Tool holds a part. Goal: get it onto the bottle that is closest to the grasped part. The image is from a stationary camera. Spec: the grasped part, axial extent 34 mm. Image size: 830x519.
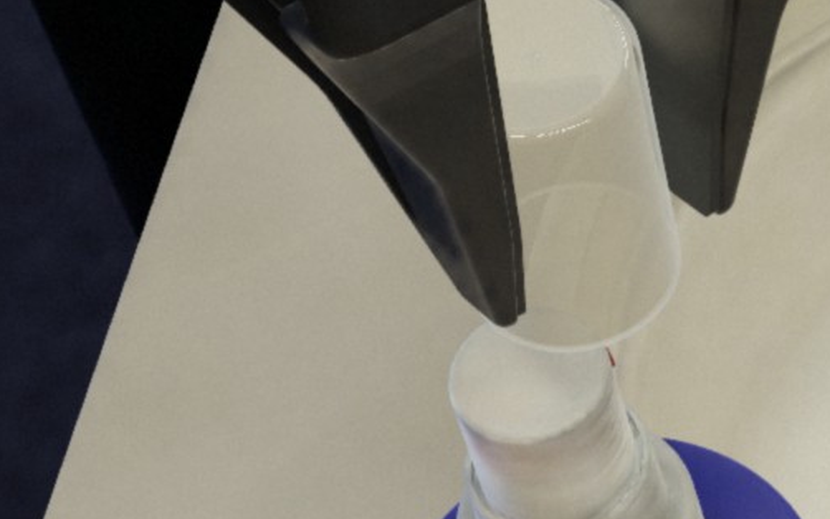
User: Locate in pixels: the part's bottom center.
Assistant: [574, 266]
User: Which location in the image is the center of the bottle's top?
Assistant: [527, 371]
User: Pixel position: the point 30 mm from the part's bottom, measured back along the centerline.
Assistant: [535, 81]
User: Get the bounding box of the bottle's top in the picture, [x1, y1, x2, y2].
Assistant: [447, 303, 609, 439]
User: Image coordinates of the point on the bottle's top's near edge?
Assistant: [548, 435]
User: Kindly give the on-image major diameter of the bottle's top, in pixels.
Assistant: 165 px
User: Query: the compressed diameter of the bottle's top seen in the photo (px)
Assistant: 133 px
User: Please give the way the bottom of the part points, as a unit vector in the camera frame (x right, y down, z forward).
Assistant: [0.12, 0.57, 0.82]
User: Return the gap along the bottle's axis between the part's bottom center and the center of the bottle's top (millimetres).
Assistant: 13 mm
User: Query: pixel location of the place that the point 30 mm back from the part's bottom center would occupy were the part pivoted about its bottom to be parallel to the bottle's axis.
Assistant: [520, 92]
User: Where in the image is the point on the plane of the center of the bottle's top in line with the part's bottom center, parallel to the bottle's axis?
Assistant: [596, 335]
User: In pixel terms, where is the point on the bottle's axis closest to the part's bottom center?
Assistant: [505, 303]
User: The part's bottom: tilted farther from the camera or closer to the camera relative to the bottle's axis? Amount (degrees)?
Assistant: Closer, 1°
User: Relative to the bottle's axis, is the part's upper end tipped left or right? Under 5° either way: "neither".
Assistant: neither
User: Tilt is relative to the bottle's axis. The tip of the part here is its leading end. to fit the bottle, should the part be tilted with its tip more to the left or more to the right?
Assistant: right
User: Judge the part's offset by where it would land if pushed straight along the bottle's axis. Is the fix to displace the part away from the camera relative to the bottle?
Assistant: No
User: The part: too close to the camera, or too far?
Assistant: Too far
